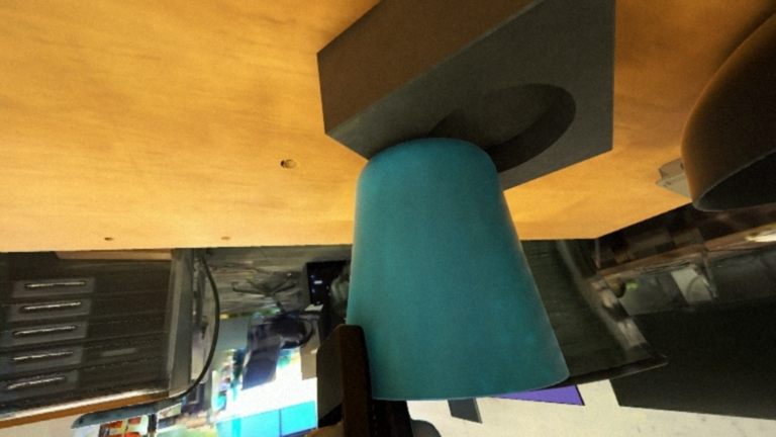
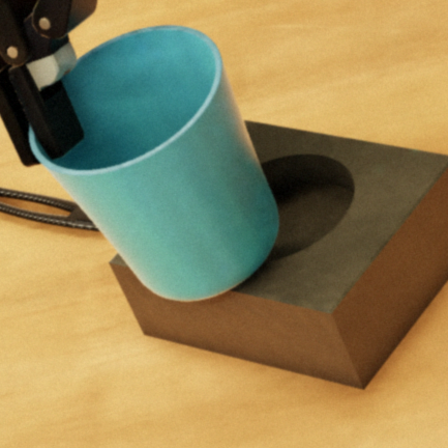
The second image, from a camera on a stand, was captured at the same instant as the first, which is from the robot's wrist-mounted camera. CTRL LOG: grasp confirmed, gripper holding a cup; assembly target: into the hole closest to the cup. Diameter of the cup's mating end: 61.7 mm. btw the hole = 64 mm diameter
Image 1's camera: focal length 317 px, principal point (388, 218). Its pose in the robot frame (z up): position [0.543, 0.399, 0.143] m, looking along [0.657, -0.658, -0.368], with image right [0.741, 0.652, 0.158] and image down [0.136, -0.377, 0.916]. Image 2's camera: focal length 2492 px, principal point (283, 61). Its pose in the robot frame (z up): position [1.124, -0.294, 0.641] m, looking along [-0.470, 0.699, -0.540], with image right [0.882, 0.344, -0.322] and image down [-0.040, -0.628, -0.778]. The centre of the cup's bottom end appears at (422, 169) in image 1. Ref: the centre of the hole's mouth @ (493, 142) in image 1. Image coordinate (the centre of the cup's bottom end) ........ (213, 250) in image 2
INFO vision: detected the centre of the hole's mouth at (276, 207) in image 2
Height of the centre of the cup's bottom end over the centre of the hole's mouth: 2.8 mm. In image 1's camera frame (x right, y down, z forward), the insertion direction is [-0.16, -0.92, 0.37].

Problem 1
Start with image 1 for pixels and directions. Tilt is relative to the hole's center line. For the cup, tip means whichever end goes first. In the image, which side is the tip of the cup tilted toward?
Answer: Right

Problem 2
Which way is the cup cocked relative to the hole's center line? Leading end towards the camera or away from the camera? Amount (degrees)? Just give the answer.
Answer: 1° towards
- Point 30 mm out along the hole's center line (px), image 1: (514, 205)
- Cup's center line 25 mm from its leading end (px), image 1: (429, 222)
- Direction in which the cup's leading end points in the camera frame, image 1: [-0.08, -0.94, 0.33]
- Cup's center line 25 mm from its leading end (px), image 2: (187, 206)
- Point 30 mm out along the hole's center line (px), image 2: (251, 149)
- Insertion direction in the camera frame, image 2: [0.32, 0.78, 0.54]
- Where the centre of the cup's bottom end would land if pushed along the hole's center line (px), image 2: (215, 255)
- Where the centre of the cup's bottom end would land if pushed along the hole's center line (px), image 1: (421, 164)
